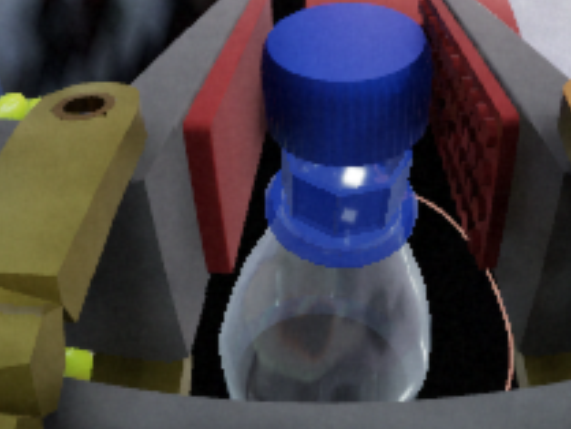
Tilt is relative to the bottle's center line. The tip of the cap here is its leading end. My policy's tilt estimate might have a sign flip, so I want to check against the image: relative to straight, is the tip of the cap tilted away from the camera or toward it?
The tip is tilted toward the camera.
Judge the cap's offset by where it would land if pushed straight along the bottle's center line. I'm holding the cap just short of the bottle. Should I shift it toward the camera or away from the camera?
I should shift it toward the camera.
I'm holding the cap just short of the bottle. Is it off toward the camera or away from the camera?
It's off away from the camera.
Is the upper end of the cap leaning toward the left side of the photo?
Yes
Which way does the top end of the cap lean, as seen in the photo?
Left
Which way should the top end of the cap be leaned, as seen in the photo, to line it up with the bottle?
Right
